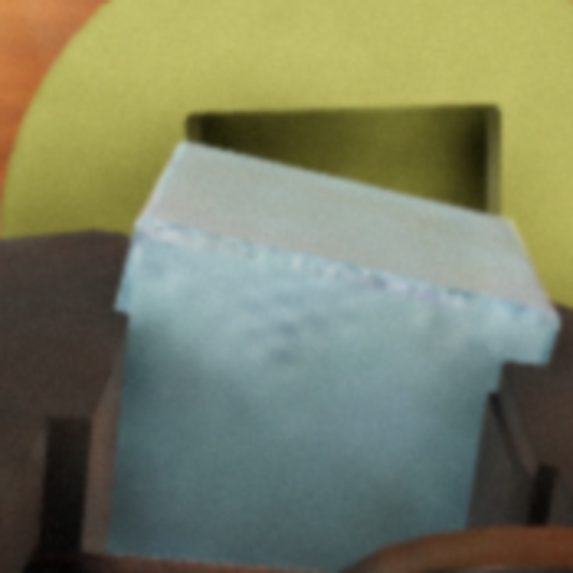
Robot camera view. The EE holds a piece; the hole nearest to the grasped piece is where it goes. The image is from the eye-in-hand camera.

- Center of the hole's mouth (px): (348, 264)
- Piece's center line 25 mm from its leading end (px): (302, 458)
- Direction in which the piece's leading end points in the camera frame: [-0.10, -0.27, 0.96]
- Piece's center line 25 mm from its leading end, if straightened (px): (299, 458)
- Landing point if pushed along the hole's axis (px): (311, 255)
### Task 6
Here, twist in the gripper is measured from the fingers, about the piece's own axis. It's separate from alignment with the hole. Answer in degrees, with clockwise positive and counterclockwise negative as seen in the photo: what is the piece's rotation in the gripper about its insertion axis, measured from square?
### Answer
+7°
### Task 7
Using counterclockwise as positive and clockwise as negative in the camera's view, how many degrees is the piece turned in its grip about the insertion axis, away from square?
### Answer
-7°
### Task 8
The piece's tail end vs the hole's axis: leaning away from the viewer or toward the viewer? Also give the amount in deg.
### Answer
0 deg
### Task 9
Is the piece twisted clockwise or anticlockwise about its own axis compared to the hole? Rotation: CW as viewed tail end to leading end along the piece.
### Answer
Clockwise
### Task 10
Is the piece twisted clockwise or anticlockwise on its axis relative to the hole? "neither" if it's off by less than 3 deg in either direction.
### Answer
Clockwise
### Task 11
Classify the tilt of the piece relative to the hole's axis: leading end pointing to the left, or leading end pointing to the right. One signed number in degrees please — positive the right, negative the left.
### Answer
0
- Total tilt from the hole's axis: 0 deg
